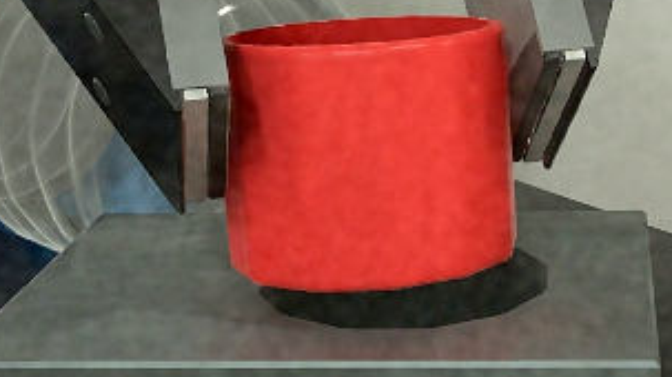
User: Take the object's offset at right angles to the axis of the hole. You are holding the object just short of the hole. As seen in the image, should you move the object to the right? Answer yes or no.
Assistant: Yes

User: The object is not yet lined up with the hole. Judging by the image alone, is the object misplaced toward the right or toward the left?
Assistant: Toward the left

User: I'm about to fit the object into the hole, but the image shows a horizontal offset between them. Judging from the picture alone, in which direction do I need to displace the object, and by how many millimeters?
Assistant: Right, 3.6 mm.

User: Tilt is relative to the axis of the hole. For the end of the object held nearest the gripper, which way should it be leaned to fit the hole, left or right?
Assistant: right

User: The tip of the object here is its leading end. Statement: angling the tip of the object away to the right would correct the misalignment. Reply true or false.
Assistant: false

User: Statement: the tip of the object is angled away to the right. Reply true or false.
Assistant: true

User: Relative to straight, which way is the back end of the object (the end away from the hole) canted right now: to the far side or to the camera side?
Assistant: Far side

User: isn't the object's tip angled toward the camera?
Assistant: yes
